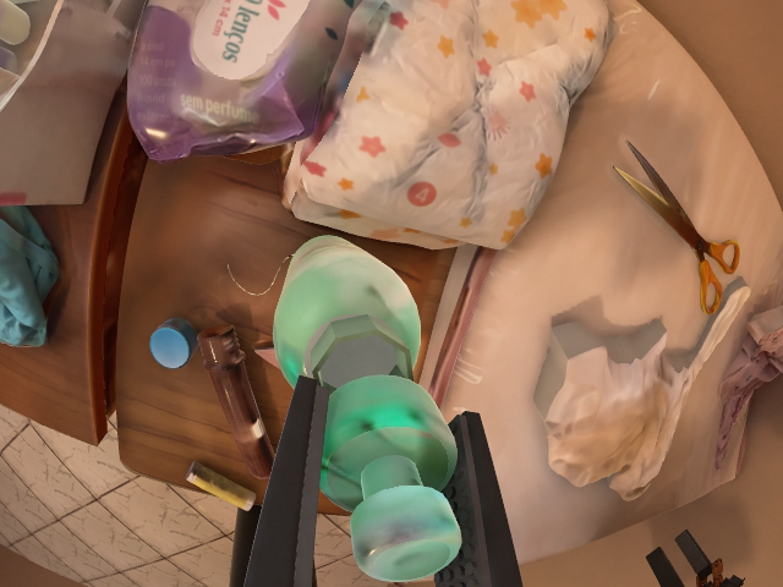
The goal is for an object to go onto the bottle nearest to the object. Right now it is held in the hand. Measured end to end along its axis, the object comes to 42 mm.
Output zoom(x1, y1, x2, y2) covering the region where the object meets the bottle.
zoom(160, 197, 550, 587)
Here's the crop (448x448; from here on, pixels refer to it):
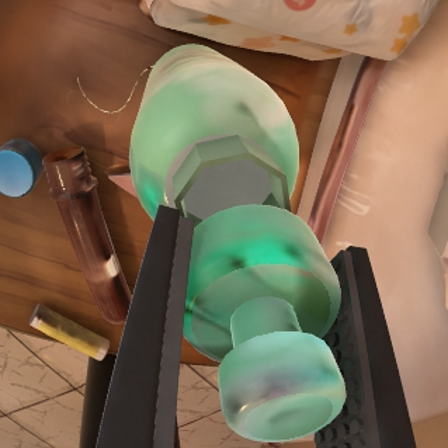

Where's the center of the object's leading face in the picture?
(249, 266)

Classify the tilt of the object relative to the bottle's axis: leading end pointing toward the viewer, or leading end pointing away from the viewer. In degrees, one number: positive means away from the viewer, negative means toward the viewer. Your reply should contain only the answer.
0

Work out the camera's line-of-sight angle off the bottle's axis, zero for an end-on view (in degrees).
28 degrees

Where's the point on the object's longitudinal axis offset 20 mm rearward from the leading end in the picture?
(264, 325)

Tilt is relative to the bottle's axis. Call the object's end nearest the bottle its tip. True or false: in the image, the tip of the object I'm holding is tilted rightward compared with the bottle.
True

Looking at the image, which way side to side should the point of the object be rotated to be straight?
Left

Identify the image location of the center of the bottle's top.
(234, 208)

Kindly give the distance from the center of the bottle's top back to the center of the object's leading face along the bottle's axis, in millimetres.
6.2 mm

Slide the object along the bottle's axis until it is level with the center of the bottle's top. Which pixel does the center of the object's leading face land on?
(244, 252)

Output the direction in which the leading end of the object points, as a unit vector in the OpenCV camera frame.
[-0.17, -0.24, 0.95]

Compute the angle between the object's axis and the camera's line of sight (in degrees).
37 degrees

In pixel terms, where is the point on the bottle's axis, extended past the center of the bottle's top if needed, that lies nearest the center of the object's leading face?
(239, 221)

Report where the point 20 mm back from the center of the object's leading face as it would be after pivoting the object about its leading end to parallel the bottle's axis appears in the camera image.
(271, 322)

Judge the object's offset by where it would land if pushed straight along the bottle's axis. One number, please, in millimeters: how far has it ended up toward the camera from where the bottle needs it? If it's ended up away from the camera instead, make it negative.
-12.4 mm

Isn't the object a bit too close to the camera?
No
